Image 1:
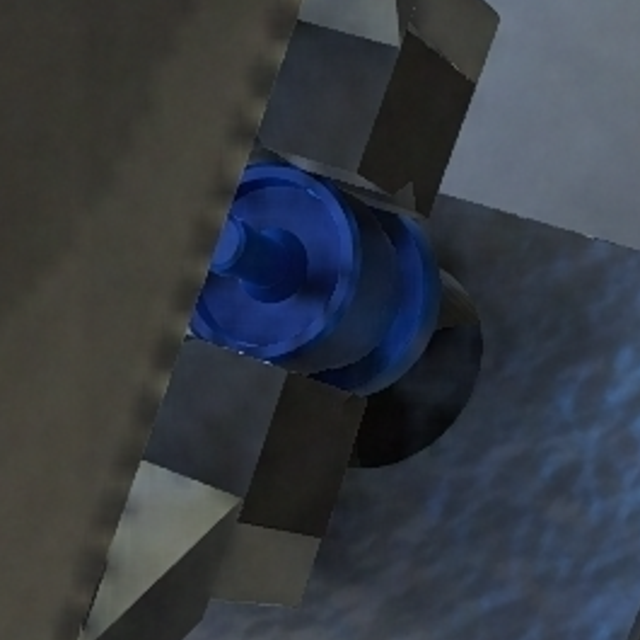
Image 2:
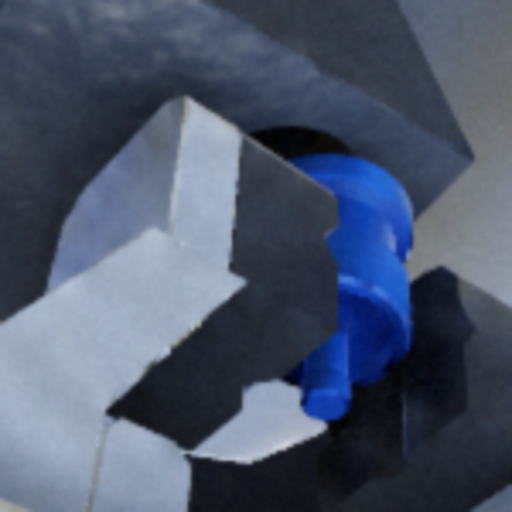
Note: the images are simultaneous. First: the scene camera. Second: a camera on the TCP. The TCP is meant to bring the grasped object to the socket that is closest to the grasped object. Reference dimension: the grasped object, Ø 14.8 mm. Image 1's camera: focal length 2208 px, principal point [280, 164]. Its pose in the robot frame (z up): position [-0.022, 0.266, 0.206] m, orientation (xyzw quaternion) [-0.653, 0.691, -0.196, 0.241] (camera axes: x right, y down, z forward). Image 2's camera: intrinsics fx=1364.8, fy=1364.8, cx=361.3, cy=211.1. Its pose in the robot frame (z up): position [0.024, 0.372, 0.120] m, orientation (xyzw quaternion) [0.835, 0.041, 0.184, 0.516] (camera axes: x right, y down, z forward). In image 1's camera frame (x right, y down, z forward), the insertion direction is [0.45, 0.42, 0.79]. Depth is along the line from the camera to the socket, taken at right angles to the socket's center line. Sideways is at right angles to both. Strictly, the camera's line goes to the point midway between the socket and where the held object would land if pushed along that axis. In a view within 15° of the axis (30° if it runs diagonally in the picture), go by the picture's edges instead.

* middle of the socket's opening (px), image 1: [378, 361]
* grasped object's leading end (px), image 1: [347, 297]
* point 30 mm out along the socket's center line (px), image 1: [177, 187]
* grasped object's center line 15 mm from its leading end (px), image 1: [265, 260]
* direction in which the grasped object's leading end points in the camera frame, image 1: [0.38, 0.22, 0.90]
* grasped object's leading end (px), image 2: [329, 214]
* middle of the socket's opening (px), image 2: [278, 198]
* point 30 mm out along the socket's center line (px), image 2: [359, 457]
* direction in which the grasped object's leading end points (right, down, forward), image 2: [0.00, -0.66, 0.75]
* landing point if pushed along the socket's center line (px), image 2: [321, 190]
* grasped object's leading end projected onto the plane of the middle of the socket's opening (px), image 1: [366, 314]

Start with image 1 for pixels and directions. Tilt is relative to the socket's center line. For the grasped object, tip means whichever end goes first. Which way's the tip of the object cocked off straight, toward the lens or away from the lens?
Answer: Away

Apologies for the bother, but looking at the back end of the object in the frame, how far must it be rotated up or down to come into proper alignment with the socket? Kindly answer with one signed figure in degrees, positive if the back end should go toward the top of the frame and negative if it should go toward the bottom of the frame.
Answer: +7°

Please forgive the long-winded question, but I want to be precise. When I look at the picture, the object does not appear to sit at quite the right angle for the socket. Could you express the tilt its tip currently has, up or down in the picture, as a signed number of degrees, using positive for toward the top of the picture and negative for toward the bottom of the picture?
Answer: +7°

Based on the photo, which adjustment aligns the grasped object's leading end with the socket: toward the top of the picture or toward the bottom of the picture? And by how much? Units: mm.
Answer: down, 1.9 mm

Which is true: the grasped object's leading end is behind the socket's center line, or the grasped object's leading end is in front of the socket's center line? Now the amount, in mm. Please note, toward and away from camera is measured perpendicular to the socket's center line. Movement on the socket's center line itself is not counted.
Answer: behind, 3.5 mm
